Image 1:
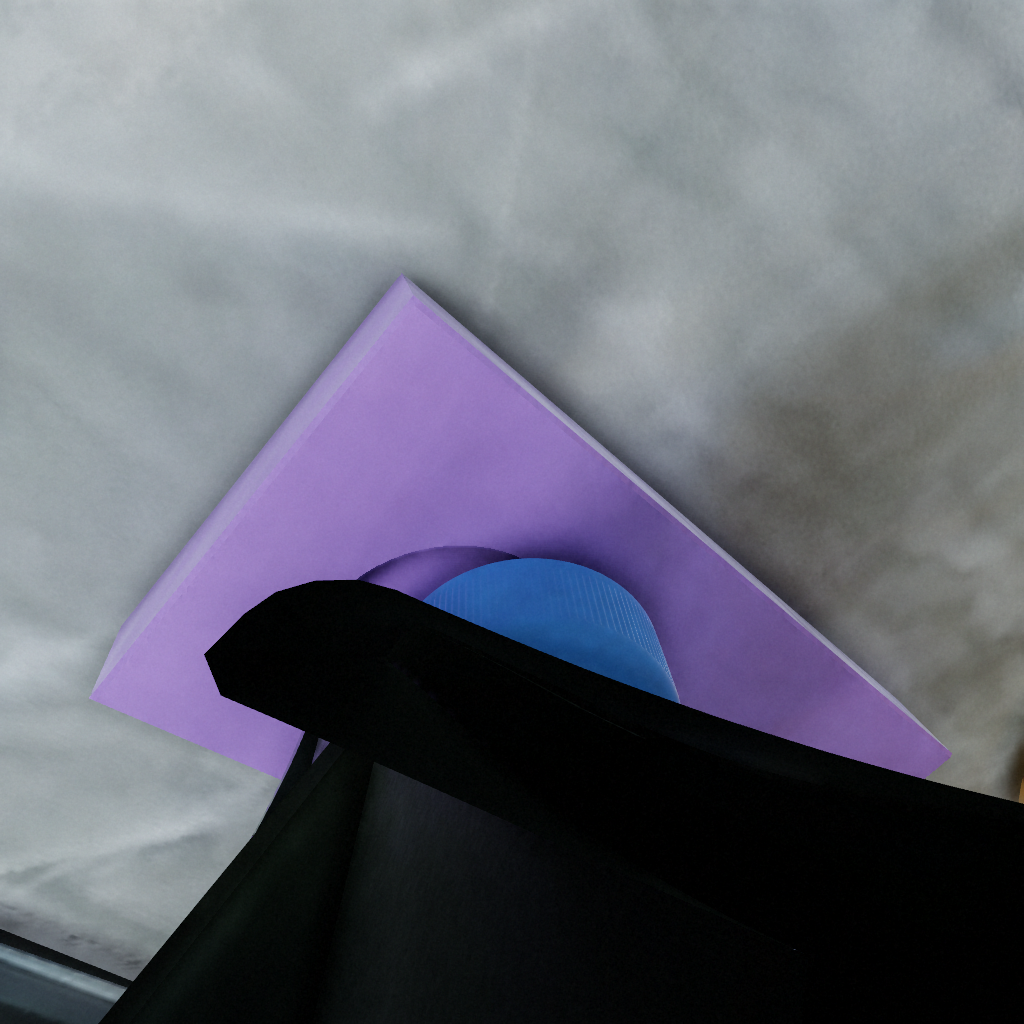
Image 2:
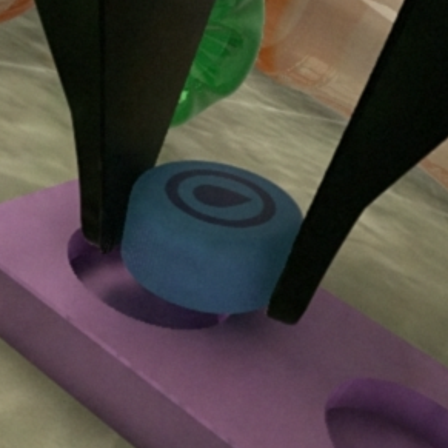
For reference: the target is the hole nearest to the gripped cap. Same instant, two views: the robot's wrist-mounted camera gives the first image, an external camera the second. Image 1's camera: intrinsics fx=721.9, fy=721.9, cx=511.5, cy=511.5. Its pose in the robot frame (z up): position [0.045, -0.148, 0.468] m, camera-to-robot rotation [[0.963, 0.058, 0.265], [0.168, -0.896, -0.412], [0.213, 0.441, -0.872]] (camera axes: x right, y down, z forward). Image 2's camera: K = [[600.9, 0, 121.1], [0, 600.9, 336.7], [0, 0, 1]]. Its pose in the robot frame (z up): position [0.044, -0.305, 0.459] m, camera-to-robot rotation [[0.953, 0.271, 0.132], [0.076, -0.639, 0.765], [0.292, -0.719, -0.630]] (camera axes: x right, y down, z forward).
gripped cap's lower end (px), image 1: (526, 674)
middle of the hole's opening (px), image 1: (447, 667)
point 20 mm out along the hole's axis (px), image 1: (474, 791)
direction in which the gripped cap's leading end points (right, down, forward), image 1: [-0.05, -0.45, 0.89]
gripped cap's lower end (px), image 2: (203, 259)
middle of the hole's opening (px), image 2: (153, 269)
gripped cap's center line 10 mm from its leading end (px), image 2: (215, 215)
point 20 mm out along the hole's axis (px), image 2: (190, 179)
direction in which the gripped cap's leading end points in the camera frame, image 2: [-0.13, 0.73, 0.67]
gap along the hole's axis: 4.1 mm
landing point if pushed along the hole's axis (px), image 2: (195, 275)
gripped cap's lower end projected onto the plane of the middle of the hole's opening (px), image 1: (519, 653)
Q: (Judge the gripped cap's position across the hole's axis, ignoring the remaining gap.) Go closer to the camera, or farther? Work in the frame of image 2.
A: Closer.
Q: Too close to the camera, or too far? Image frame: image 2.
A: Too far.
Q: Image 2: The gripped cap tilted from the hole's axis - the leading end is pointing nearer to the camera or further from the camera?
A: further
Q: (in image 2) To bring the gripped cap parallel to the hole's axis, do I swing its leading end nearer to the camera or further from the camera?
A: nearer
